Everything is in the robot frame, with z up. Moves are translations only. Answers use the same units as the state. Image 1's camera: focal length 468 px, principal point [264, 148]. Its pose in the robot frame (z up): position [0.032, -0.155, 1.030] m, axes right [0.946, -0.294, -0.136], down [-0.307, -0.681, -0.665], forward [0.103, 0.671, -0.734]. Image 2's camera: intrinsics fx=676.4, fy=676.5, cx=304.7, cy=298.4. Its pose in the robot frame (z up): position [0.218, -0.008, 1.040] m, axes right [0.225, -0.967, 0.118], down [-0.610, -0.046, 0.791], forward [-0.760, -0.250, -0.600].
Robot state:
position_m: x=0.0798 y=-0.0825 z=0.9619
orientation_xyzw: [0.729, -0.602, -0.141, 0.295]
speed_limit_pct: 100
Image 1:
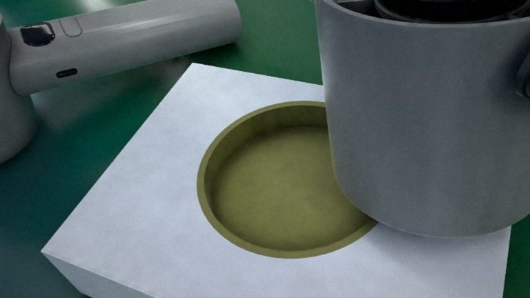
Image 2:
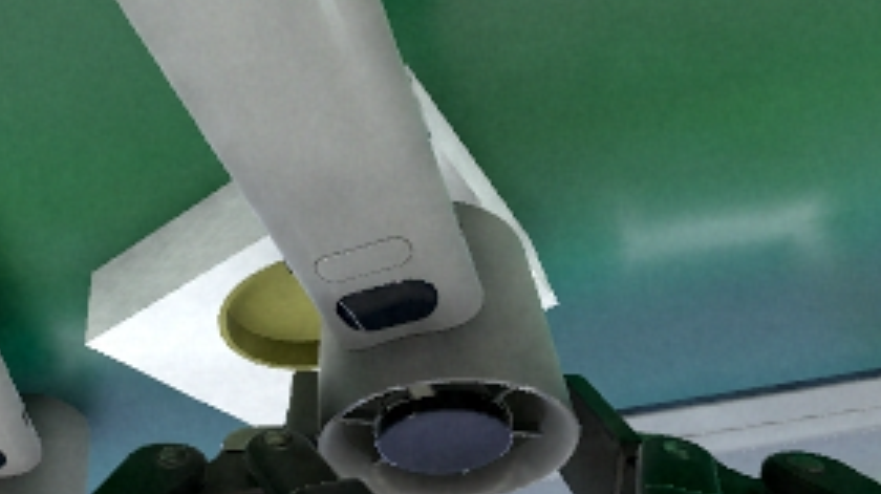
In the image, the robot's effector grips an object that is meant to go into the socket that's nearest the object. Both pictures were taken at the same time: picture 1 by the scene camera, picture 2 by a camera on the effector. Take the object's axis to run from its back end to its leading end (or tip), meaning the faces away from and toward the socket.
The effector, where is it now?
x=0.0798 y=-0.0825 z=0.9619
